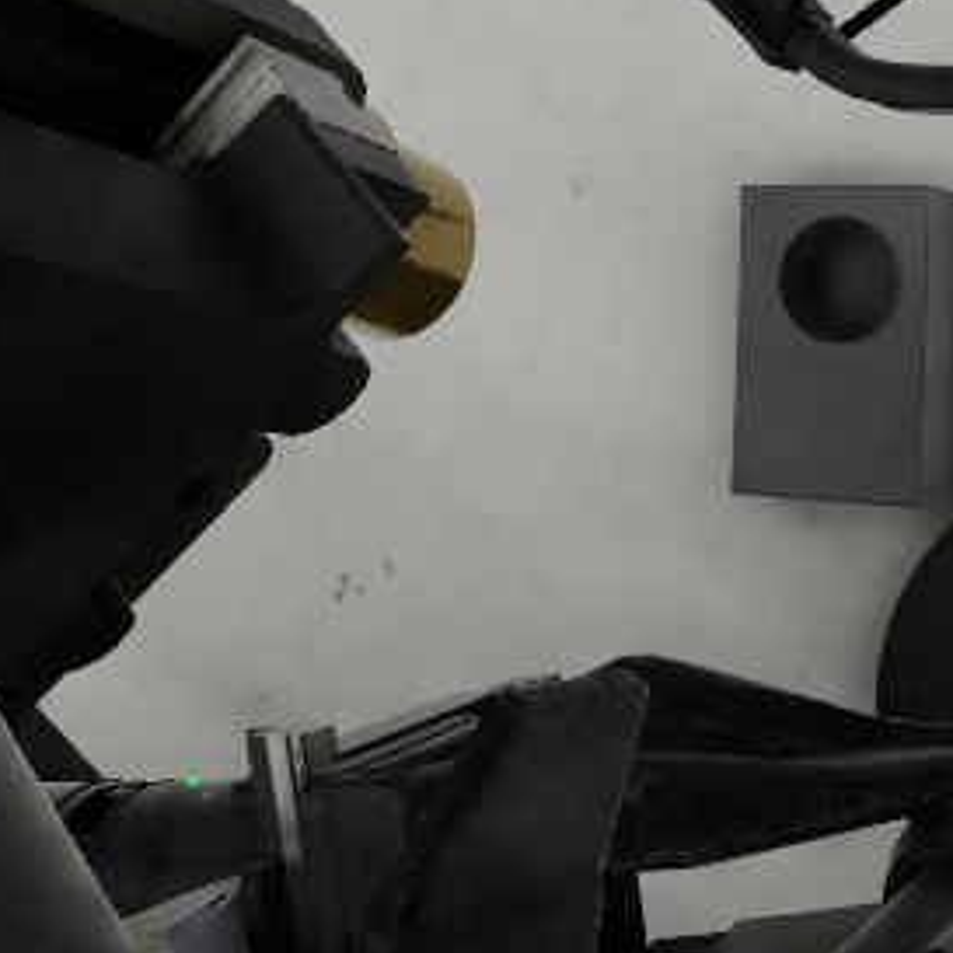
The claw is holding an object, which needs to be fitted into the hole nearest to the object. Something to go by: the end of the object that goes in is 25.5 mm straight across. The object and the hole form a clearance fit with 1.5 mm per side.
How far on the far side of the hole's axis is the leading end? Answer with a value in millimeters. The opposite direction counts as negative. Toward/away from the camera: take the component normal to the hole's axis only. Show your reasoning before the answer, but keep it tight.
Leading end at (401, 250), hole at (838, 280)
Gap along the axis ≈ 182.0 mm
Pushed straight in, it lands at (833, 274)
Its miss has a component of 5.8 px away from the camera
Scale that way ≈ 4.21 px/mm
Offset = 5.8 / 4.21 = 1.4 mm
Final answer: 1.4

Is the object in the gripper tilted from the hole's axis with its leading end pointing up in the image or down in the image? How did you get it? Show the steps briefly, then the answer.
Leading end at (401, 250)
10 mm back along its center line: (355, 231)
If it were straight, that would be at (360, 247)
The difference has a component of 16.2 px up in the image
At about 7.8 px/mm, that's 16.2 / 7.8 = 2.1 mm
Its tail end leans asin(2.1 / 10) = 12° that way, so its leading end points down in the image
Final answer: Down

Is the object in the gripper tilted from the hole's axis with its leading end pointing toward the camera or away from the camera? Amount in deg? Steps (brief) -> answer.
Leading end at (401, 250)
10 mm back along its center line: (355, 231)
If it were straight, that would be at (360, 247)
The difference has a component of 6.2 px away from the camera
At about 6.51 px/mm, that's 6.2 / 6.51 = 1.0 mm
Its tail end leans asin(1.0 / 10) = 6° that way, so its leading end points toward the camera
Final answer: 6° toward
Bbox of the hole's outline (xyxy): [779, 216, 899, 344]
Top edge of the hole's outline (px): (841, 216)
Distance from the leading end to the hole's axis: 1.9 mm
